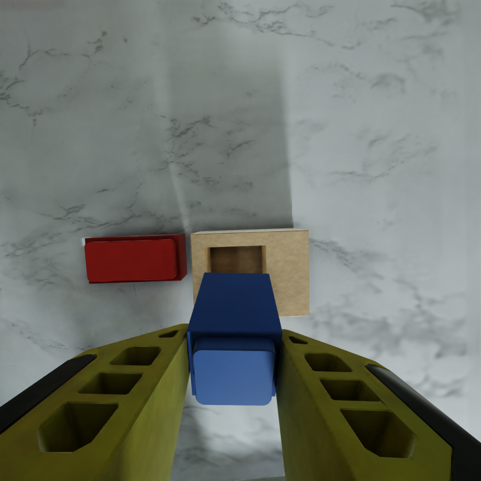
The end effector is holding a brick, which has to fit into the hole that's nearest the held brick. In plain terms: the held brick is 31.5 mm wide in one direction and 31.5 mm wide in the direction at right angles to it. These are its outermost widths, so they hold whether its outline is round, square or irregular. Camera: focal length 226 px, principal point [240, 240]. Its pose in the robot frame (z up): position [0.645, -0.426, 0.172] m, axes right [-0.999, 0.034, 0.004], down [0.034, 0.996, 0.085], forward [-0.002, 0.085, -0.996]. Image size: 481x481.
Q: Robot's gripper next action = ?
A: Tilt the brick's rear end 17° to the near side, pivoting on its leading end. Turn it 3° counterclockwise, as seen from its rear end. Shift the brick 7 mm to the near side. Then guide it straight in.
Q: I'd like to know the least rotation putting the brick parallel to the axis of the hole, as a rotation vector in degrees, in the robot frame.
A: [17, -1, 0]
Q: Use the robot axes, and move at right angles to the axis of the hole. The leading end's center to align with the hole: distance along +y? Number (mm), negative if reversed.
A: -7
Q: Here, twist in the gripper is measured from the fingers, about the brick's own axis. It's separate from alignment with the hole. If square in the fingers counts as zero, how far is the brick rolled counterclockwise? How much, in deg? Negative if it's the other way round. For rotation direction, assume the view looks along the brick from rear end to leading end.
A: 1
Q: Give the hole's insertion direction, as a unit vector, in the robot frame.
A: [0.00, 0.00, -1.00]
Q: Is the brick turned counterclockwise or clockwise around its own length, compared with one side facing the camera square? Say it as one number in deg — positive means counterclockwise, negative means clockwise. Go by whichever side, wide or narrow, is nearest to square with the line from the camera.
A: 1
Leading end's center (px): [236, 299]
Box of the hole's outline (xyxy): [204, 245, 267, 307]
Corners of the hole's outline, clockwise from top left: [204, 247], [265, 245], [267, 305], [207, 307]
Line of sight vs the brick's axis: 36°
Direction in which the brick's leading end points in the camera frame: [0.00, -0.37, 0.93]
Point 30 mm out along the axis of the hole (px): [235, 292]
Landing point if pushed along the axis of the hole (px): [236, 287]
